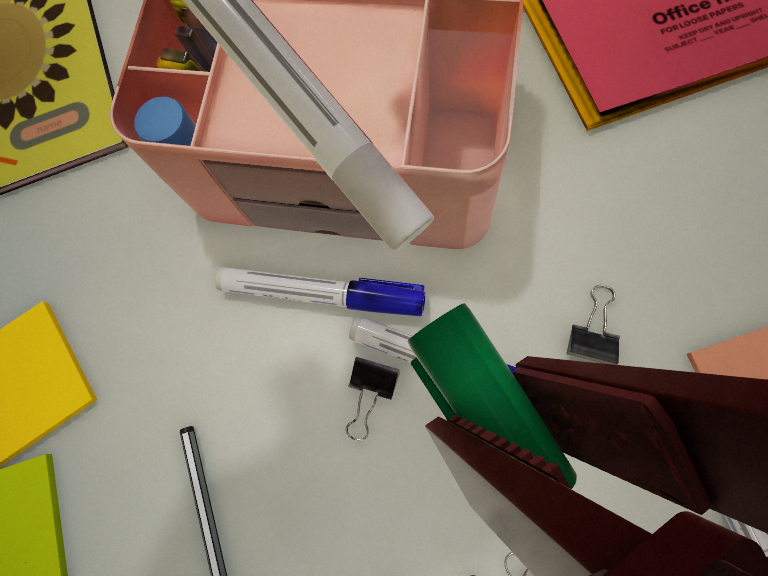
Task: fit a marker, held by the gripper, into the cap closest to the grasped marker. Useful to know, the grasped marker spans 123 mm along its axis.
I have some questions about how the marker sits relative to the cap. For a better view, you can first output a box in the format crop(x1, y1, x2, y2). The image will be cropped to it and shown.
crop(260, 0, 610, 350)
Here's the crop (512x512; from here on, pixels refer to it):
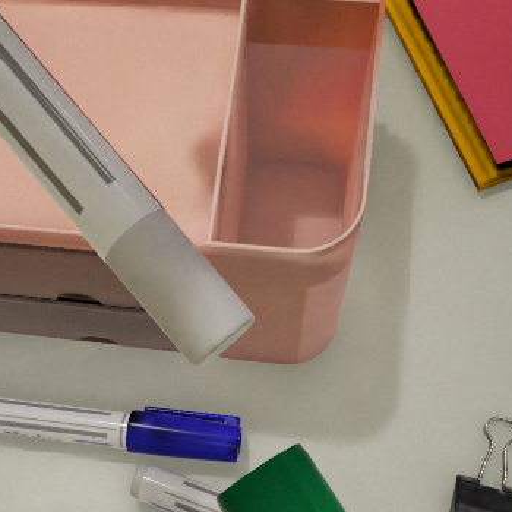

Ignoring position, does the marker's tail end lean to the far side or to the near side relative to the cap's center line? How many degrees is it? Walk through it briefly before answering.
Leading end at (226, 344)
50 mm back along its center line: (39, 122)
If it were straight, that would be at (72, 121)
The difference has a component of 22.4 px to the near side
At about 3.28 px/mm, that's 22.4 / 3.28 = 6.8 mm
Its tail end leans asin(6.8 / 50) = 8° that way, so its leading end points to the far side
Answer: Near side, 8°

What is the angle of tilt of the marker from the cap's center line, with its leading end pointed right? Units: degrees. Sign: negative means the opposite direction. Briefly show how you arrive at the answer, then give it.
Leading end at (226, 344)
50 mm back along its center line: (39, 122)
If it were straight, that would be at (72, 121)
The difference has a component of 28.1 px left
At about 5.71 px/mm, that's 28.1 / 5.71 = 4.9 mm
Its tail end leans asin(4.9 / 50) = 6° that way, so its leading end points right
Answer: 6
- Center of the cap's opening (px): (257, 472)
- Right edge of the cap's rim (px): (296, 446)
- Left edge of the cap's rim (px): (219, 497)
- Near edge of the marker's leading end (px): (225, 340)
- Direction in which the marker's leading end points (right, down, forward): [0.64, 0.77, -0.05]
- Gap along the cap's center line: 21.2 mm
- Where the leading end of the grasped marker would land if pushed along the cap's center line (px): (298, 448)
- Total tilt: 10°
